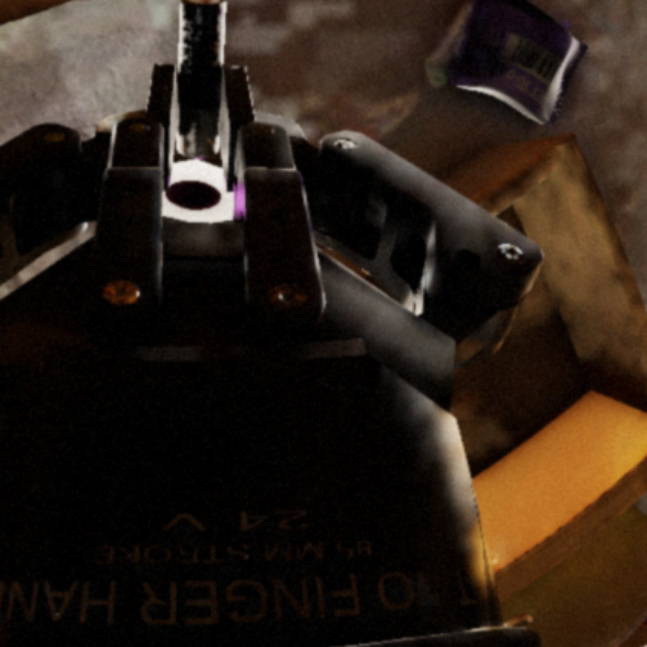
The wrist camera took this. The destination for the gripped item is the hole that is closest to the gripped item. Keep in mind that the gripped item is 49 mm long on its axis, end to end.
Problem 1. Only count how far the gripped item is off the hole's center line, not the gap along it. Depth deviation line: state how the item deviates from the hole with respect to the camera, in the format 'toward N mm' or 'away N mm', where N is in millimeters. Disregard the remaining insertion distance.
toward 1.8 mm
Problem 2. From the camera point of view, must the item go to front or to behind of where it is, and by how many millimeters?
To behind, 1.8 mm
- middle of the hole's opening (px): (193, 194)
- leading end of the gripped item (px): (197, 152)
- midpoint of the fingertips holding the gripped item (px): (199, 94)
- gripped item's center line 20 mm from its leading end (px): (201, 93)
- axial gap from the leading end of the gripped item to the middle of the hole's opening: 16.5 mm
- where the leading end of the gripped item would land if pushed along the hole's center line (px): (193, 197)
